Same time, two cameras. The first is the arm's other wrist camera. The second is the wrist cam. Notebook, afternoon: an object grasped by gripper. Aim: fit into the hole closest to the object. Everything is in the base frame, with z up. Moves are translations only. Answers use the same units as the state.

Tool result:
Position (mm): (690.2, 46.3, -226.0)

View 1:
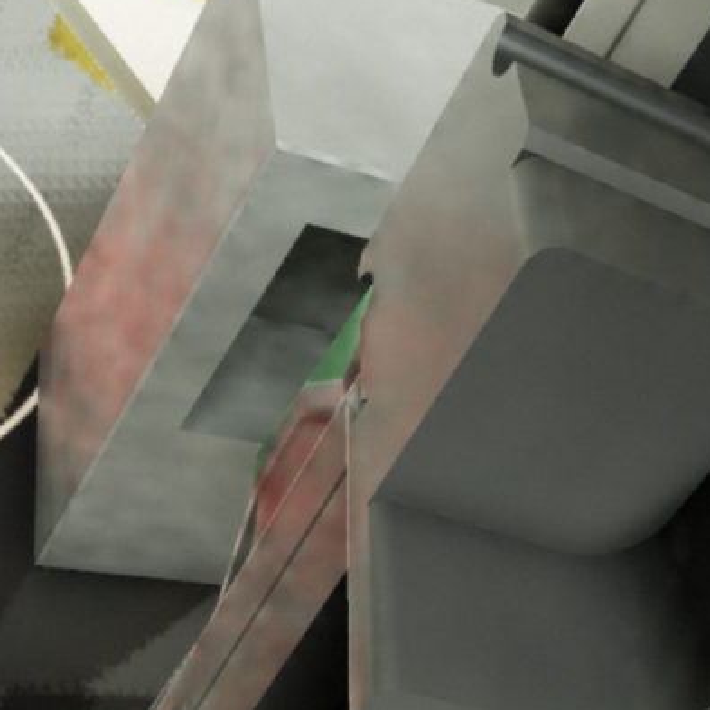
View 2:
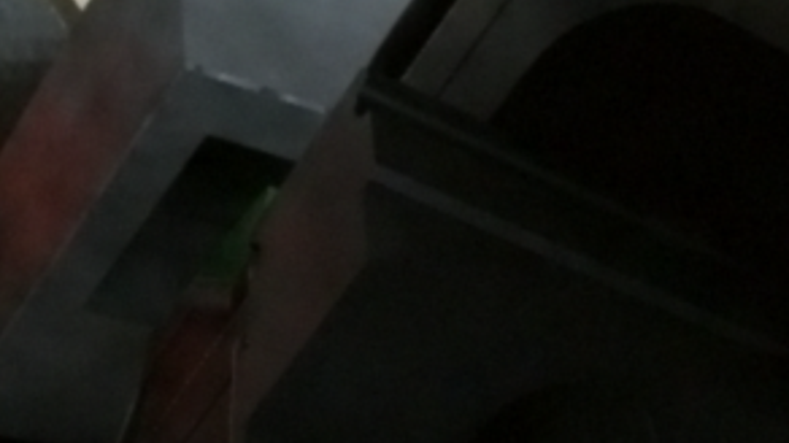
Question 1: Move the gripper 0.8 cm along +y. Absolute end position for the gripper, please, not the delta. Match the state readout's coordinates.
(690.2, 54.3, -226.0)
